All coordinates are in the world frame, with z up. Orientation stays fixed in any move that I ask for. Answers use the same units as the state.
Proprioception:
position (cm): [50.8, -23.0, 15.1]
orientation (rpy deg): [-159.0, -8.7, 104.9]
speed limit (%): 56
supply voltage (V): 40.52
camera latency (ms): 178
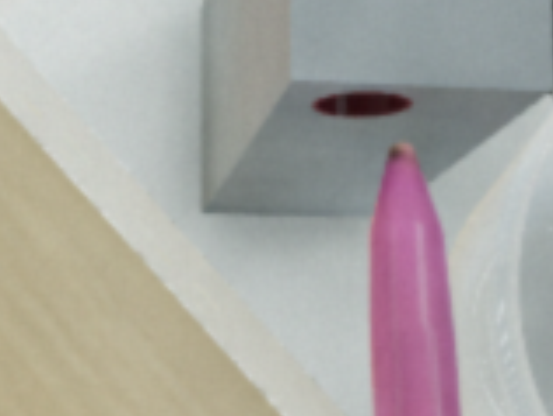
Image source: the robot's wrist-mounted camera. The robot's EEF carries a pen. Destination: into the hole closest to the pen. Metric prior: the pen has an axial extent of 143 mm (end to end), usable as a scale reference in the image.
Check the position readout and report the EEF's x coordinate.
50.8
